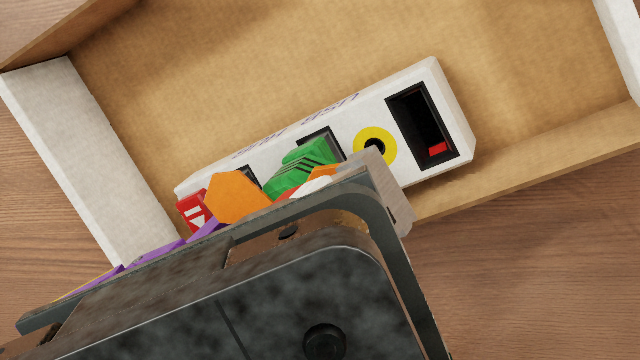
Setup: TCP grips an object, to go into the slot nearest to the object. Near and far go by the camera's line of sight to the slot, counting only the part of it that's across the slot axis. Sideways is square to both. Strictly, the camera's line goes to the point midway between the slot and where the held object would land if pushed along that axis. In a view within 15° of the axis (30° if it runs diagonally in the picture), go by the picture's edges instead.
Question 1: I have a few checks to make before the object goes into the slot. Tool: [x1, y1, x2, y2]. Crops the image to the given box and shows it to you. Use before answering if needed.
[290, 10, 520, 240]
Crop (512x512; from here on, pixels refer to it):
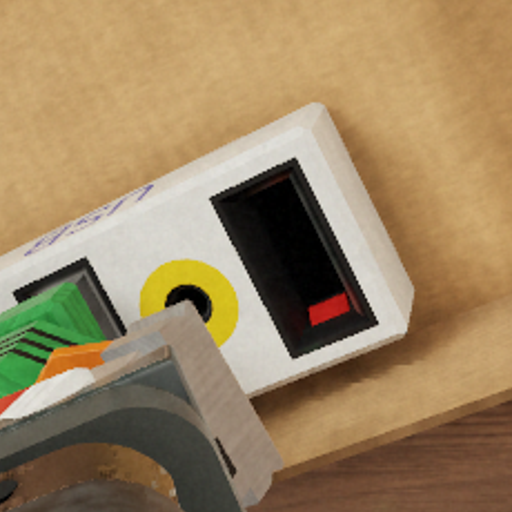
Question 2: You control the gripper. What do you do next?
Swing the object's rear end 8 degrees right and 11 degrees towards the camera, pivoting on its leading end. Turn it 2 degrees clockwise, as seen from its rear end. Move the object 3.7 mm right. Then guide it straight in.
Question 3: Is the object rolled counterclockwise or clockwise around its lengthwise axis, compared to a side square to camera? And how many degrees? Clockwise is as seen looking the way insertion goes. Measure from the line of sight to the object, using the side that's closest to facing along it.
25 degrees clockwise
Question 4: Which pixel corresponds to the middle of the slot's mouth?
[293, 261]
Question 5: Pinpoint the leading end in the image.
[212, 389]
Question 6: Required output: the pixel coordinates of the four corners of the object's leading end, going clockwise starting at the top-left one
[137, 319], [193, 295], [287, 459], [230, 476]
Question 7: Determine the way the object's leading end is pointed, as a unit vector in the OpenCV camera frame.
[0.47, -0.46, 0.75]
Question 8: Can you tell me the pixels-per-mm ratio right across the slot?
4.4
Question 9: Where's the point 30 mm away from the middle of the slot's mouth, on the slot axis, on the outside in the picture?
[273, 305]
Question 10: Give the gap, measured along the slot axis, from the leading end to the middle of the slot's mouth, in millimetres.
78.5
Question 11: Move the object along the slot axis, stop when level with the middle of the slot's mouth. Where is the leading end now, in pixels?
[279, 254]
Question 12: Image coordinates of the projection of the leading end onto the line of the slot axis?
[230, 398]
